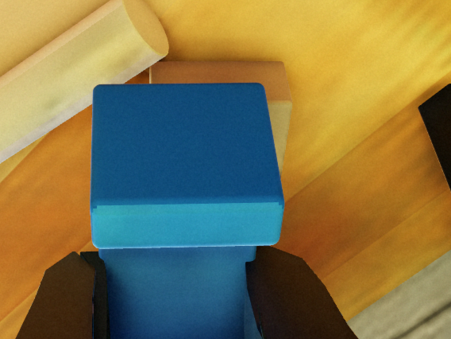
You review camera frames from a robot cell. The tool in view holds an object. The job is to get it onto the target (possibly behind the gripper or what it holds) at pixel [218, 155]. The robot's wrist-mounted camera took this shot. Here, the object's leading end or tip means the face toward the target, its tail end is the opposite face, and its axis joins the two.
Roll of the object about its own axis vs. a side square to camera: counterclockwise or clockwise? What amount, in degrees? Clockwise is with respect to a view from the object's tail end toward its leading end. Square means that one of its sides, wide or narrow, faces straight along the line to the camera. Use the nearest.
4 degrees clockwise
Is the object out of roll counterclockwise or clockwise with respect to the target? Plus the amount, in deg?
0 degrees
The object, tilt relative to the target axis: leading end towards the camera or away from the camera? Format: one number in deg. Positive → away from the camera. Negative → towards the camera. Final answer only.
0
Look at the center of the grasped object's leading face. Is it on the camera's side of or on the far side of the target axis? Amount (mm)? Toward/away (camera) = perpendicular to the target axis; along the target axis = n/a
10.6 mm to the camera's side
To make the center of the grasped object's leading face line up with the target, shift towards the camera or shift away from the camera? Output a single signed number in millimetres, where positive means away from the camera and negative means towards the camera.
10.6
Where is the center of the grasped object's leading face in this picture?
[175, 204]
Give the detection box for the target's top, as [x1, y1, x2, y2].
[150, 100, 292, 205]
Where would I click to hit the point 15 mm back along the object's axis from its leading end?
[179, 264]
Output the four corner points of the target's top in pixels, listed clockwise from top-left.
[150, 102], [292, 100], [279, 202], [150, 205]
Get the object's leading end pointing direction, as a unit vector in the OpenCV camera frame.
[-0.06, -0.71, 0.70]
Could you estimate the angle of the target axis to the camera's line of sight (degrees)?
43
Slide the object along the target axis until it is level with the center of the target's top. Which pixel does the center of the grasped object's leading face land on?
[169, 122]
